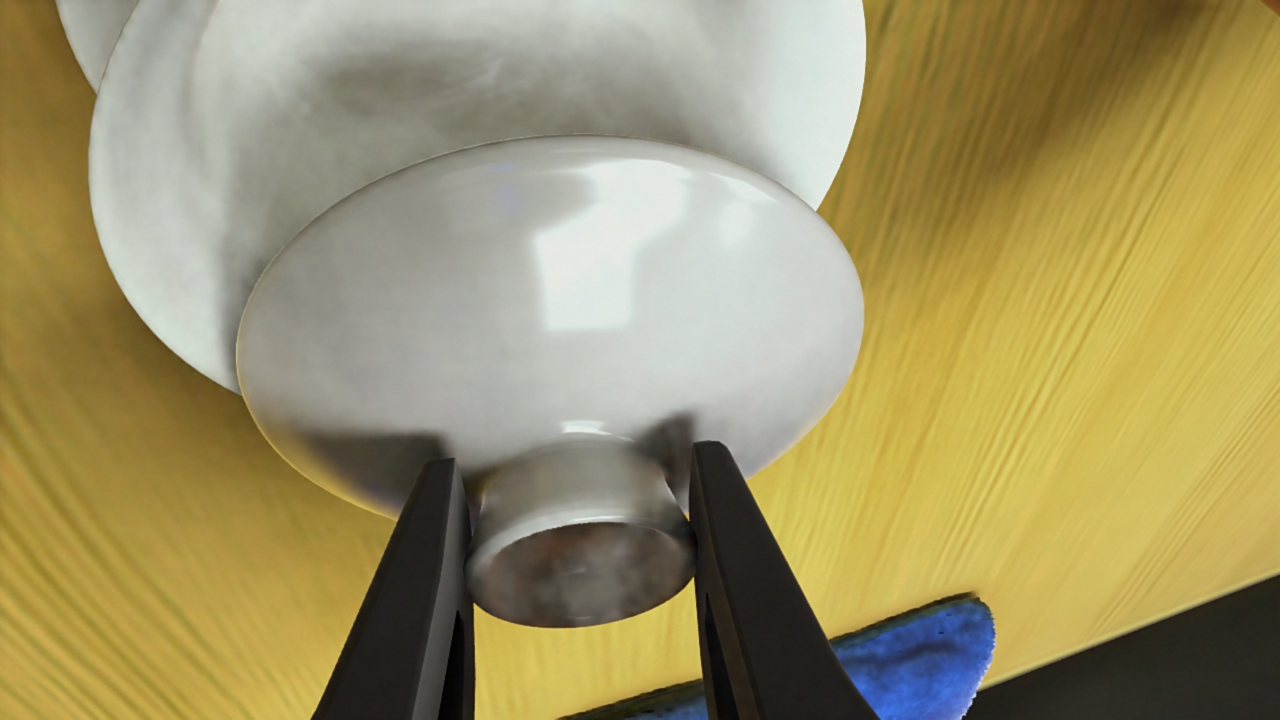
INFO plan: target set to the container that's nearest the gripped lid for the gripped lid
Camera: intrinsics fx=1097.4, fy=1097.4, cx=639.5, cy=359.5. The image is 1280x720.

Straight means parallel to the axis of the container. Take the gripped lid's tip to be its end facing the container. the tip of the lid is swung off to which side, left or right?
right
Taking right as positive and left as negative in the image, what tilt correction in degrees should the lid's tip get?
-13°
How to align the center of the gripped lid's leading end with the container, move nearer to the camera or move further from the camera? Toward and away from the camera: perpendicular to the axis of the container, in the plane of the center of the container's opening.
nearer
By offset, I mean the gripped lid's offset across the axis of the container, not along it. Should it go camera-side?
Yes.
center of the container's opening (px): (516, 185)
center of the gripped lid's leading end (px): (560, 366)
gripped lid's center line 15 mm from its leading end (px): (571, 470)
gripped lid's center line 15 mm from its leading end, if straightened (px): (601, 463)
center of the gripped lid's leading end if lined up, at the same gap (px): (546, 252)
